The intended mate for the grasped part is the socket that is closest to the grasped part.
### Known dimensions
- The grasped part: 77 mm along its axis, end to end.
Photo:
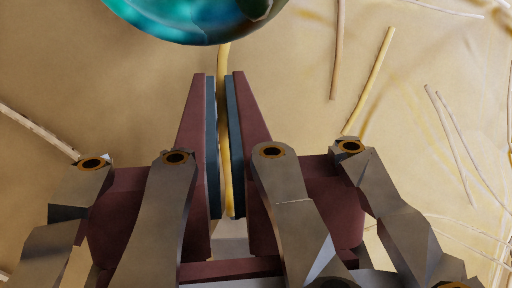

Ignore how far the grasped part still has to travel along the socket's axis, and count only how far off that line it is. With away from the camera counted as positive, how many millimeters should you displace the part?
-1.7 mm
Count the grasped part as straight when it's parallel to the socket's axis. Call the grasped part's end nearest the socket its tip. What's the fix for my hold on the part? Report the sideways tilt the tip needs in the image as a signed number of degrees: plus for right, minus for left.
8°
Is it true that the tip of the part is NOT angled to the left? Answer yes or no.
no
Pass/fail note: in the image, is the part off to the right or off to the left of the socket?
Off to the left
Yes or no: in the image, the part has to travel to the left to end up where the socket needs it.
No
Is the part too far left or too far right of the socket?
left
